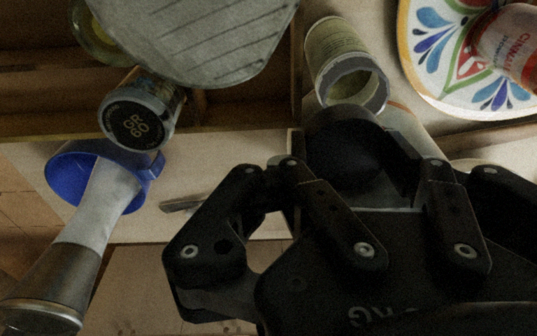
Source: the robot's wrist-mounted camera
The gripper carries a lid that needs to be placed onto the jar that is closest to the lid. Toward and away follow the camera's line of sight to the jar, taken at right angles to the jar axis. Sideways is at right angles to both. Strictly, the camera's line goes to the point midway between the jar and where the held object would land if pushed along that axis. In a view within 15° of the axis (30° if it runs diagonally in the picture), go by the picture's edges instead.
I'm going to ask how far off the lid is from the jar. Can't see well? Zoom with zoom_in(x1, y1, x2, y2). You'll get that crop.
zoom_in(250, 10, 430, 190)
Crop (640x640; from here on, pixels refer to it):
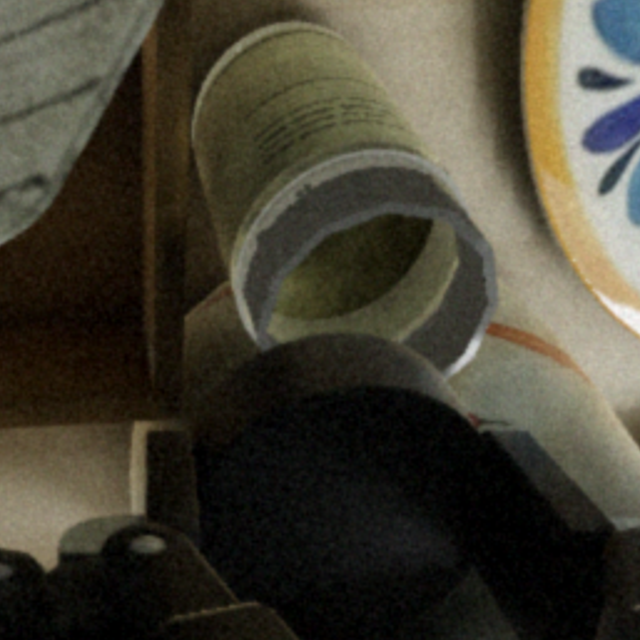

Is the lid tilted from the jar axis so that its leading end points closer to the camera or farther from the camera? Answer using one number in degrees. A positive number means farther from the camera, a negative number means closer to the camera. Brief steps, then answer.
Leading end at x=315, y=468
20 mm back along its center line: x=340, y=530
If it were straight, that would be at x=340, y=544
The difference has a component of 11.7 px closer to the camera
At about 4.61 px/mm, that's 11.7 / 4.61 = 2.5 mm
Its back end leans asin(2.5 / 20) = 7° that way, so its leading end points farther from the camera
Answer: 7

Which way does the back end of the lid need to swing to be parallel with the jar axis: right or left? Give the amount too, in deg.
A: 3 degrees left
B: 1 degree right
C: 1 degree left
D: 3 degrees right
A

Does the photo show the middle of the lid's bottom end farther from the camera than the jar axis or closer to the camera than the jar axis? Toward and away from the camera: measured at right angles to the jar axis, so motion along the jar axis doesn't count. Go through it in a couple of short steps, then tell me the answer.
Leading end at x=315, y=468, jar at x=377, y=319
Gap along the axis ≈ 27.1 mm
Pushed straight on, it lands at x=288, y=383
Its miss has a component of 22.9 px farther from the camera
Scale that way ≈ 4.41 px/mm
Offset = 22.9 / 4.41 = 5.2 mm
Answer: Farther
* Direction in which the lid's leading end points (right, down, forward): [0.01, -0.57, 0.82]
